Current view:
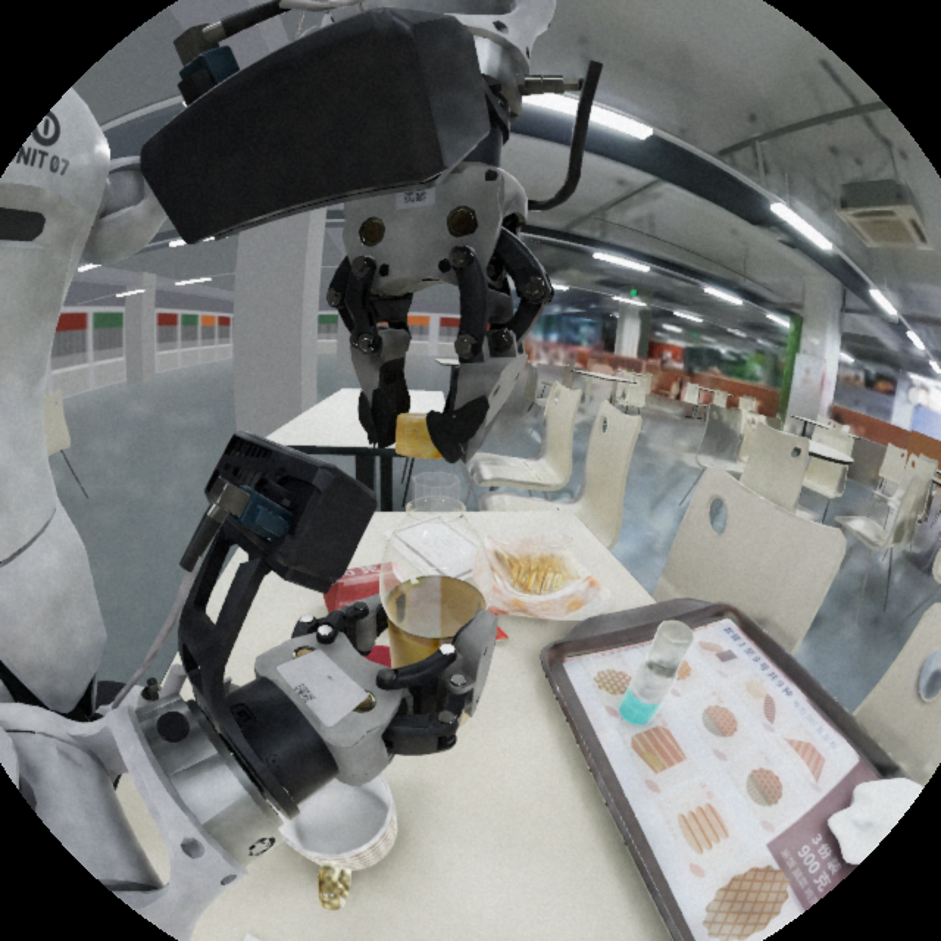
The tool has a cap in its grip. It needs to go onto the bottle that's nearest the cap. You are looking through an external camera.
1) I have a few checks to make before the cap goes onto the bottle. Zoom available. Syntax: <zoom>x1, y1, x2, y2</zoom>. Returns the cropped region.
<zoom>340, 390, 490, 540</zoom>
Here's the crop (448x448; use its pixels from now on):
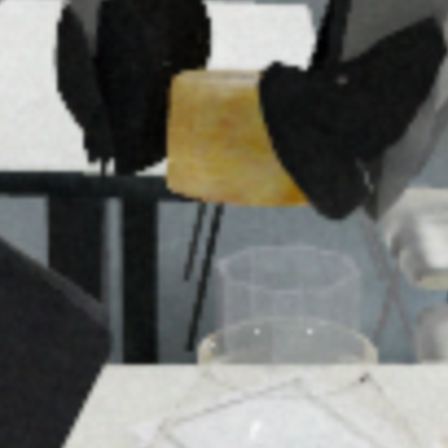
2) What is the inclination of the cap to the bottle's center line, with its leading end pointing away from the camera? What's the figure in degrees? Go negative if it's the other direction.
-5
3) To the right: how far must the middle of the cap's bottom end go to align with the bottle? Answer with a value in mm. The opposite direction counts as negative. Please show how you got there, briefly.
Leading end at (259, 186), bottle at (288, 267)
Gap along the axis ≈ 14.4 mm
Pushed straight on, it lands at (258, 273)
Its miss has a component of 29.8 px to the left
Scale that way ≈ 6.21 px/mm
Offset = 29.8 / 6.21 = 4.8 mm
Final answer: 4.8
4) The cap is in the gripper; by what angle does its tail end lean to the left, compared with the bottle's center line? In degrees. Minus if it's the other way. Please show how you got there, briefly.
Leading end at (259, 186)
10 mm back along its center line: (262, 123)
If it were straight, that would be at (260, 124)
The difference has a component of 1.5 px to the right
At about 6.51 px/mm, that's 1.5 / 6.51 = 0.2 mm
Its tail end leans asin(0.2 / 10) = 1° that way, so its leading end points to the left
Final answer: -1
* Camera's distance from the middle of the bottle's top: 18.5 cm
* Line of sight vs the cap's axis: 79 degrees
